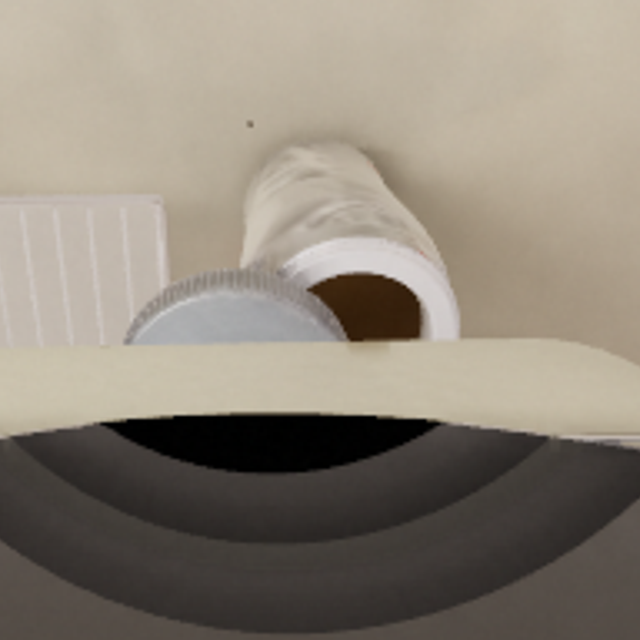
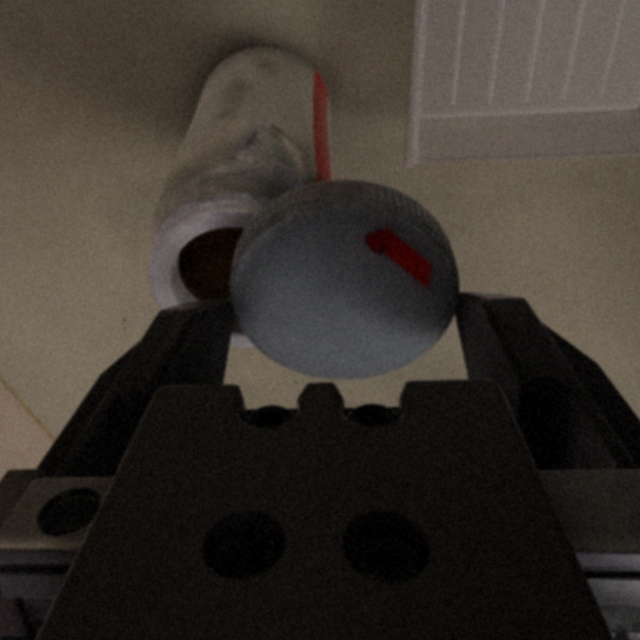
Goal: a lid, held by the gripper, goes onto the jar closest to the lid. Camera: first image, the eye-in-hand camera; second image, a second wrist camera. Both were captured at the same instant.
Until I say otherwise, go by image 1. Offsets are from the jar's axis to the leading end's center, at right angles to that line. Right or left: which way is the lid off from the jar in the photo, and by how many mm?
Left, 26 mm
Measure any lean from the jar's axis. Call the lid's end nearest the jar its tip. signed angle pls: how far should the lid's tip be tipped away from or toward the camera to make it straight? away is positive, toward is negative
+3°
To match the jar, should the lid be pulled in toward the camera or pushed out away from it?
Pulled in
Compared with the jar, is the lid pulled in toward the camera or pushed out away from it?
Pushed out
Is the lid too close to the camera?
No.
